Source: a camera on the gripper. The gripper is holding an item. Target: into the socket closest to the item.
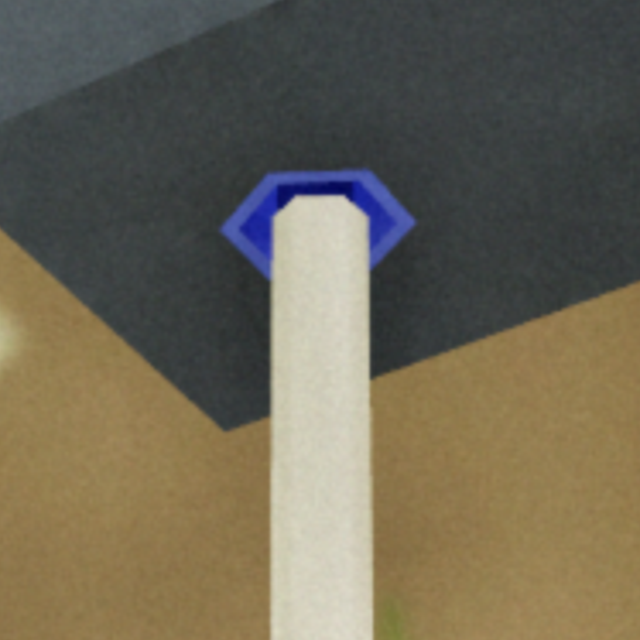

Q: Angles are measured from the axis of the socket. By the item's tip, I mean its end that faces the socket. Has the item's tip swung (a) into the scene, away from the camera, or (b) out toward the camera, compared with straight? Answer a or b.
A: b

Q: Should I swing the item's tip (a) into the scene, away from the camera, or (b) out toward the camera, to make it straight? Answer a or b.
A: a

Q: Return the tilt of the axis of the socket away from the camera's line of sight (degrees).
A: 51 degrees

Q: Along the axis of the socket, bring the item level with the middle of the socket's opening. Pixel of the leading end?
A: (319, 167)

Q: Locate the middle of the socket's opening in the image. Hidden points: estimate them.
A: (317, 226)

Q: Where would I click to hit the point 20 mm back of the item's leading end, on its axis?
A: (322, 584)

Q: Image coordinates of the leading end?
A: (320, 217)

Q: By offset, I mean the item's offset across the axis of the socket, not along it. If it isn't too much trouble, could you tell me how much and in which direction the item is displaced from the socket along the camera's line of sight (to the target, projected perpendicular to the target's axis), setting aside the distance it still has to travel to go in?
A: 4.7 mm toward the camera

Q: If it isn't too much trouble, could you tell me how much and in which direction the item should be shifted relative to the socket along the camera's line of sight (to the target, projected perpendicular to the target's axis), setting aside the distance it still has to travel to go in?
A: 4.7 mm away from the camera

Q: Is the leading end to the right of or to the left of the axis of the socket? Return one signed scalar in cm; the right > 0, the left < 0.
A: 0.01
